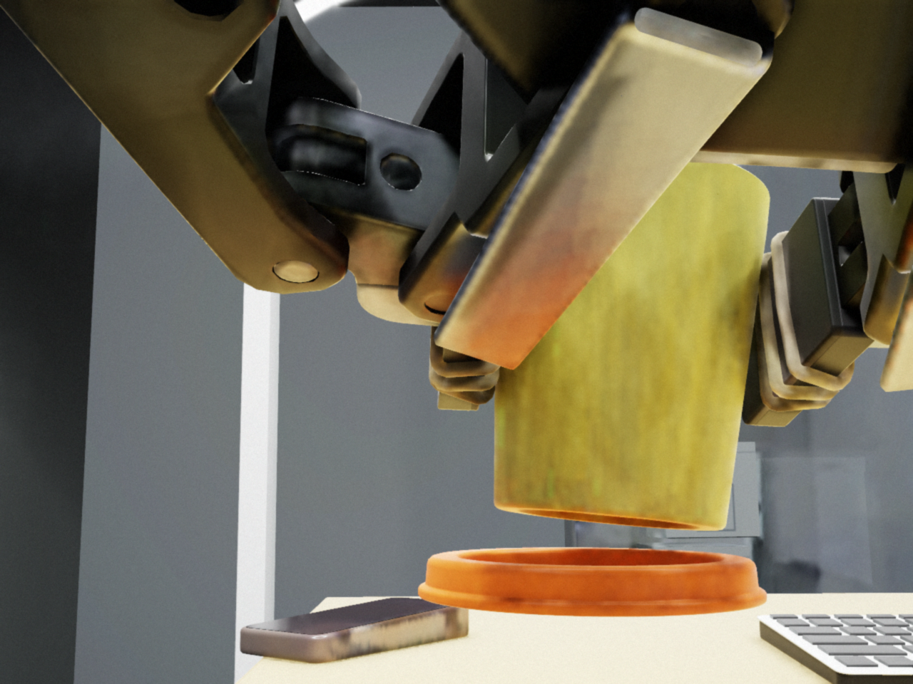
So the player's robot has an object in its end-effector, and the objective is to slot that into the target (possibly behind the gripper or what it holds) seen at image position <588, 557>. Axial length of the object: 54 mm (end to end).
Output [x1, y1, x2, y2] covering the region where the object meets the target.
[343, 60, 913, 630]
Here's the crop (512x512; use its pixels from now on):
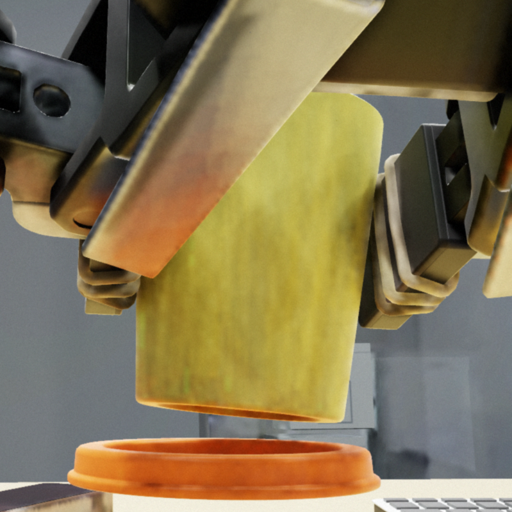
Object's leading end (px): (237, 413)
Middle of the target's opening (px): (220, 446)
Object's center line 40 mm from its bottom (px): (253, 194)
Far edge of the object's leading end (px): (236, 417)
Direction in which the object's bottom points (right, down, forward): [-0.10, 0.97, -0.20]
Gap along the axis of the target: 5.5 mm
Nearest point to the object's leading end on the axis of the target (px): (219, 413)
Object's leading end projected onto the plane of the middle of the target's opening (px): (238, 445)

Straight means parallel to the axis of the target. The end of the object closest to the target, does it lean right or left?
It leans left.

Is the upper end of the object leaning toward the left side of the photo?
No

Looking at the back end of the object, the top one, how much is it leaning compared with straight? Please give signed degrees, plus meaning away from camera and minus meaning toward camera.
+4°

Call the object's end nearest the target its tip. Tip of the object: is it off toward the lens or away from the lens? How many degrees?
Toward the lens, 4°

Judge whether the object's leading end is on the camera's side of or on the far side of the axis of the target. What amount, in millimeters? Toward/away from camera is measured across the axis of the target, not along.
Can't tell exactly from this view: somewhere between 1.0 mm to the camera's side and 11.0 mm to the far side. I'd look again from closer, or from another side.
